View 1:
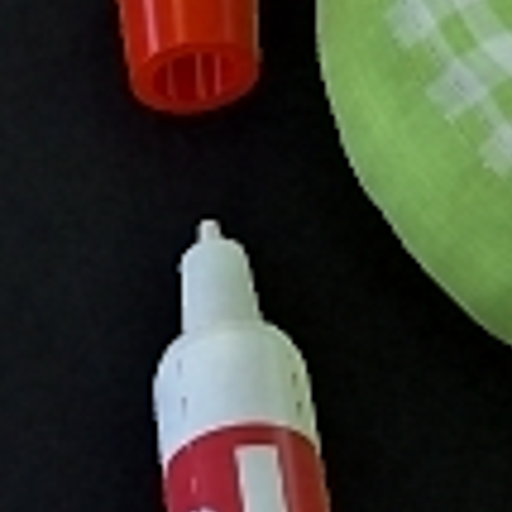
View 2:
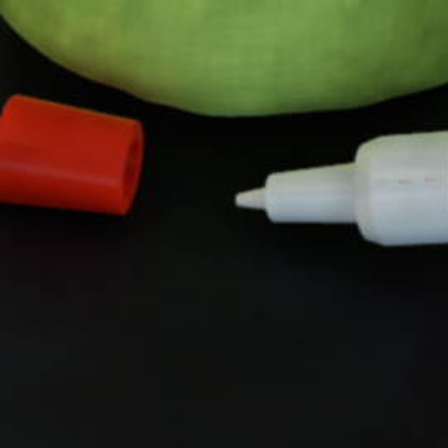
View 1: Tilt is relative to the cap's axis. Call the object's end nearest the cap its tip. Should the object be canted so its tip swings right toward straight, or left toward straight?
Right
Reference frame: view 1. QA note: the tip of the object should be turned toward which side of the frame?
Right
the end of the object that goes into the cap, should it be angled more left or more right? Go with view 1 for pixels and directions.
right
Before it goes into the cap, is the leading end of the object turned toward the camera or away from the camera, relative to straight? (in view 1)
away
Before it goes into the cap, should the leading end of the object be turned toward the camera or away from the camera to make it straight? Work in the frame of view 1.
toward
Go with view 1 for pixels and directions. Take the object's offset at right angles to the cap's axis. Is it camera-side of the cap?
No.
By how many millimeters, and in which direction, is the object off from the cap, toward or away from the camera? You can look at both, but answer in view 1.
3.6 mm away from the camera
